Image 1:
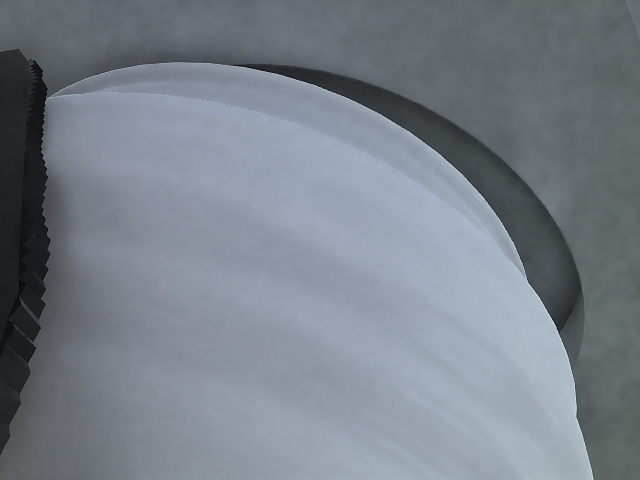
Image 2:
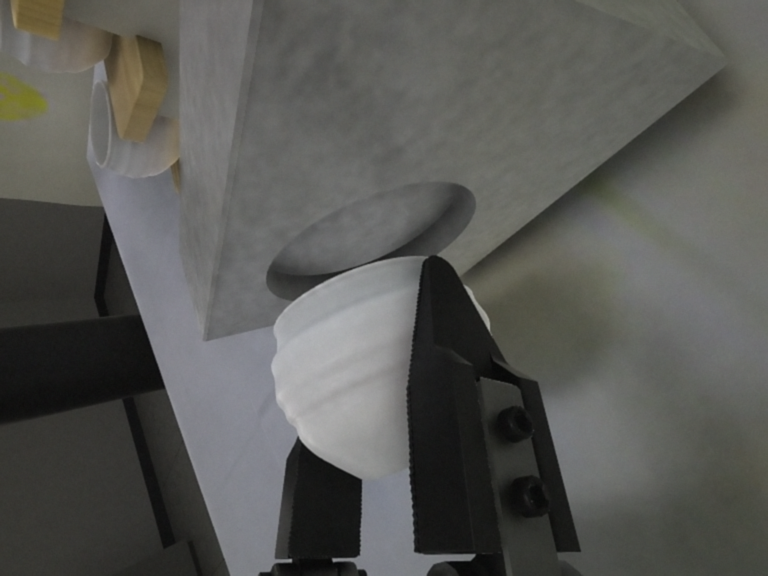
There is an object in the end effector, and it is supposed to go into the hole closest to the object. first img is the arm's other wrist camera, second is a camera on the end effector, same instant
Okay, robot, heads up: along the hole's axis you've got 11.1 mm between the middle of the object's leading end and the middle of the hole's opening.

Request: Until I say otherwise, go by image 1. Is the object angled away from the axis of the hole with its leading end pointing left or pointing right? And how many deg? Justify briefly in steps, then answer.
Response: Leading end at (250, 304)
10 mm back along its center line: (219, 385)
If it were straight, that would be at (211, 382)
The difference has a component of 8.8 px right
At about 11.19 px/mm, that's 8.8 / 11.19 = 0.8 mm
Its tail end leans asin(0.8 / 10) = 5° that way, so its leading end points left
Answer: 5° left
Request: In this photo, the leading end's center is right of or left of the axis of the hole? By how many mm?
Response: 5.6 mm left
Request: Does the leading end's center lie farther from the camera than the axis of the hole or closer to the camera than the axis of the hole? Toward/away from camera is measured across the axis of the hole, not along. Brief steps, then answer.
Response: Image 1: leading end at (250, 304), hole at (305, 305)
Image 2: leading end at (363, 304), hole at (375, 252)
Let g be the gap along the axis, d the offset away from image 1's camera, and s the offset to the right in image 1
s ≈ -5.6 mm
In image 1 it looks 2.0 mm out along the axis: 0.76 g + 0.65 d + 0.03 s = 2.0
In image 2 it looks -9.3 mm across the axis (right is positive): 1.0 d - 0.07 s = -9.3
Solving: g = 11.1 mm, d = -9.7 mm
Answer: closer
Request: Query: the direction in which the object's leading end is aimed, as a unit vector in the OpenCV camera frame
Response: [0.20, -0.66, 0.72]
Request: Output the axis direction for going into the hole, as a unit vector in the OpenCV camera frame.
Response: [0.28, -0.64, 0.72]
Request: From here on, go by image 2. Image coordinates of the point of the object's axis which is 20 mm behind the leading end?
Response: (387, 366)
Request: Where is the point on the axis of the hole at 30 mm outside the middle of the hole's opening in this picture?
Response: (416, 348)
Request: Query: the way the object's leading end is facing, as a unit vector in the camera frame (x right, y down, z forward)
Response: [-0.36, -0.86, 0.36]
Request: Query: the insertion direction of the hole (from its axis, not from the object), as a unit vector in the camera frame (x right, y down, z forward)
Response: [-0.38, -0.88, 0.28]
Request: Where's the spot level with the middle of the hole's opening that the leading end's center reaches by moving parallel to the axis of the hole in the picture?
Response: (350, 271)
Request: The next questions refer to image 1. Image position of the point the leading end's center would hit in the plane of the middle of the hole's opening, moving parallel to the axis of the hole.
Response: (285, 233)
